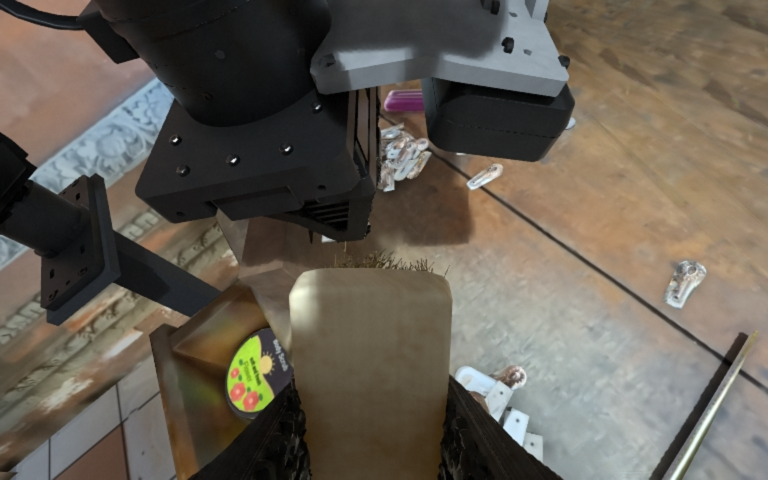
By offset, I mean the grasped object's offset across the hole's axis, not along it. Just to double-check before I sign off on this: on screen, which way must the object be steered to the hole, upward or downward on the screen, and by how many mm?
Upward, 3.8 mm
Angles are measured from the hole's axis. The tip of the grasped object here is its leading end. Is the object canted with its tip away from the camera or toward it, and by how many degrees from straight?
Tip toward the camera, 5°
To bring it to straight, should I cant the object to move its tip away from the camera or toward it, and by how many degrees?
Tip away from the camera, 5°
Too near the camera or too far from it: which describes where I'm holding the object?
Too near the camera.
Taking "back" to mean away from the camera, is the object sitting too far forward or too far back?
too far forward
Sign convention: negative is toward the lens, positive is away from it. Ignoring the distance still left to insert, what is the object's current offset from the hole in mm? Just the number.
-8.3
